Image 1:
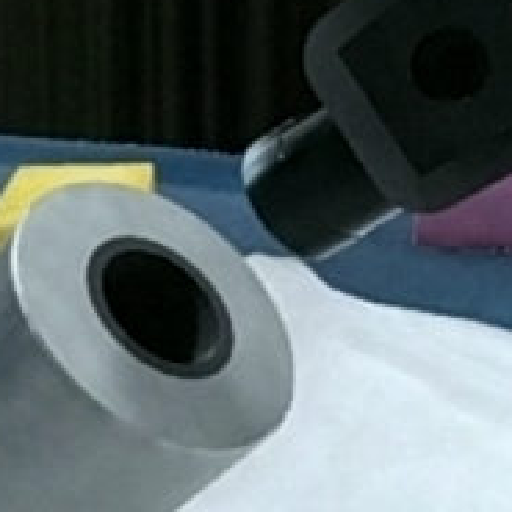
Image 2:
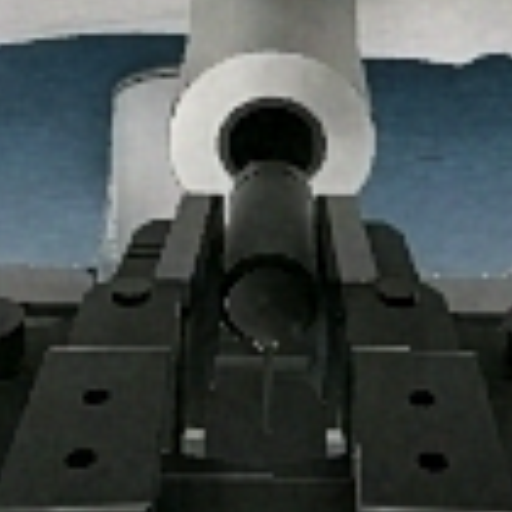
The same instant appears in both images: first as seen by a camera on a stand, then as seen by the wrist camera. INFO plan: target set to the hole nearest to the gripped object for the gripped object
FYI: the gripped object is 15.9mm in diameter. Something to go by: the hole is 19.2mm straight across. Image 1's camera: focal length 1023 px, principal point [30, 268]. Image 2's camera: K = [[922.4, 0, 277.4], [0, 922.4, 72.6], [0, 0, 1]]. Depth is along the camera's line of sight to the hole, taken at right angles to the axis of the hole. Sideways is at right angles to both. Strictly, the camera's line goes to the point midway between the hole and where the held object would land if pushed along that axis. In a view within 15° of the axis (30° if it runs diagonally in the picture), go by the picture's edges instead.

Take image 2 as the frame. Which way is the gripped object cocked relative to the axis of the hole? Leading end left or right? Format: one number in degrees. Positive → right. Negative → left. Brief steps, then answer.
Leading end at [271, 199]
30 mm back along its center line: [269, 263]
If it were straight, that would be at [270, 298]
The difference has a component of 1.3 px left
At about 6.22 px/mm, that's 1.3 / 6.22 = 0.2 mm
Its back end leans asin(0.2 / 30) = 0° that way
Answer: 0
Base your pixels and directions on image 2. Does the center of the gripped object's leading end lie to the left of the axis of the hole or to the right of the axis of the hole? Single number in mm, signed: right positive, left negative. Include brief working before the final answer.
Leading end at [271, 199], hole at [271, 146]
Gap along the axis ≈ 25.5 mm
Pushed straight in, it lands at [272, 136]
Its miss has a component of 0.6 px right
Scale that way ≈ 4.6 px/mm
Offset = 0.6 / 4.6 = 0.1 mm
Answer: +0.1
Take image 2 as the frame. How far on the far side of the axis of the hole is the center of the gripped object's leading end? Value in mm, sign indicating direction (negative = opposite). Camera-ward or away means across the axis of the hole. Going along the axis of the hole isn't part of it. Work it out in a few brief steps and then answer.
Image 2: leading end at [271, 199], hole at [271, 146]
Image 1: leading end at [288, 201], hole at [161, 304]
Let g be the gap along the axis, d the offset away from image 2's camera, and s the offset to the right in image 2
s ≈ 0.1 mm
In image 2 it looks 10.1 mm out along the axis: 0.48 g + 0.88 d = 10.1
In image 1 it looks 19.6 mm out along the axis: 0.78 g + 0.11 d - 0.62 s = 19.6
Solving: g = 25.6 mm, d = -2.5 mm
Answer: -2.5
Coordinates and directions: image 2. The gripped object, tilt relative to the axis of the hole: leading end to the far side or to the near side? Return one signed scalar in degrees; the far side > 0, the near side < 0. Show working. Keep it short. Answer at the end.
If it were straight, the gripped object would be seen about 32° from end-on
It's seen about 20° from end-on
Its back end leans 32 - 20 = 12° to the near side, so its leading end points to the far side
Answer: +12
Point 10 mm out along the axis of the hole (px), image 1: [202, 261]
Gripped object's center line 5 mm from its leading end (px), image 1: [320, 181]
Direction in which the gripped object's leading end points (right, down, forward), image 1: [-0.58, 0.42, 0.70]
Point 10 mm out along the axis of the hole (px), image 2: [271, 169]
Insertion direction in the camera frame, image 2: [0.00, -0.41, 0.91]
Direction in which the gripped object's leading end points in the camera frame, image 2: [0.00, -0.21, 0.98]
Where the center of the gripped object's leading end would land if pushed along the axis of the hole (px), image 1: [173, 318]
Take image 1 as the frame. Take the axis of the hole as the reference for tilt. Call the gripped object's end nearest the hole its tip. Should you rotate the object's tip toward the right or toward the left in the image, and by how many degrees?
Toward the right, 12°
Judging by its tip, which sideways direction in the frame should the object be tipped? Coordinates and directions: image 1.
Right
